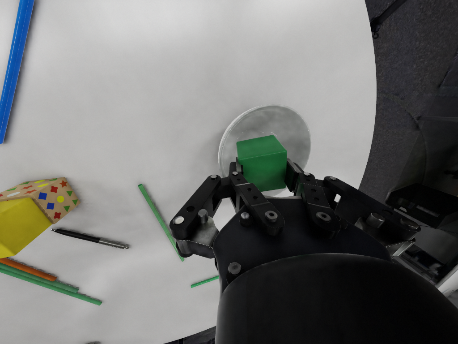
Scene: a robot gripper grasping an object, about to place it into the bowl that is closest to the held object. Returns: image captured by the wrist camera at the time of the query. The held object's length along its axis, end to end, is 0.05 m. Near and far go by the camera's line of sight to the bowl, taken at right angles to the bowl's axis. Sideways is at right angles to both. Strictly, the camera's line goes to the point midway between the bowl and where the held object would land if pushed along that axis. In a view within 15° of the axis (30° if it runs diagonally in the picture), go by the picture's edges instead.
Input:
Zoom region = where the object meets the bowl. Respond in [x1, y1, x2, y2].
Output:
[120, 30, 330, 240]
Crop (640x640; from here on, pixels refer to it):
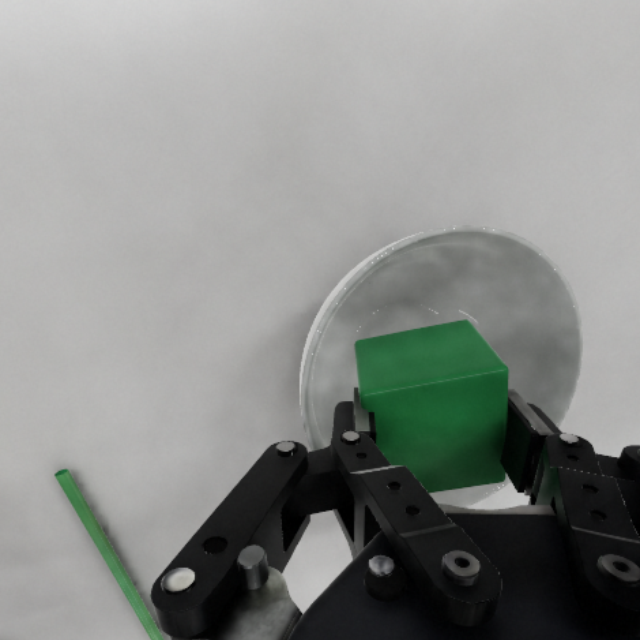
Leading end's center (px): (415, 379)
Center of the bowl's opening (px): (448, 393)
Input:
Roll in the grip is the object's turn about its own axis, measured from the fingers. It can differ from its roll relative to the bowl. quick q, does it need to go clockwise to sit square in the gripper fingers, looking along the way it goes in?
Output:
yes
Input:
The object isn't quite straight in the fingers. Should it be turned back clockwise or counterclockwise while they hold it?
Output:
It should be turned back clockwise, 11 degrees.
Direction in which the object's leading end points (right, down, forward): [0.00, -0.54, 0.84]
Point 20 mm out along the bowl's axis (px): (469, 408)
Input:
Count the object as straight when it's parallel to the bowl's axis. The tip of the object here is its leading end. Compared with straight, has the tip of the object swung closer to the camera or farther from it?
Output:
farther
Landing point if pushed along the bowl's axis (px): (405, 372)
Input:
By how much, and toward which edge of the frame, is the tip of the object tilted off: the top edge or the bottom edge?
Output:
14° toward the top edge
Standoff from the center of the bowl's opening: 12 mm
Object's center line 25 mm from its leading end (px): (425, 406)
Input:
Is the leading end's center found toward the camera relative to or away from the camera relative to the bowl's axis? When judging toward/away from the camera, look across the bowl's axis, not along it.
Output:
Toward
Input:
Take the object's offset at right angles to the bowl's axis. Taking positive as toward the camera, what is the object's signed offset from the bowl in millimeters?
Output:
+28 mm
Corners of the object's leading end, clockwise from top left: (353, 339), (468, 317), (471, 416), (370, 432)
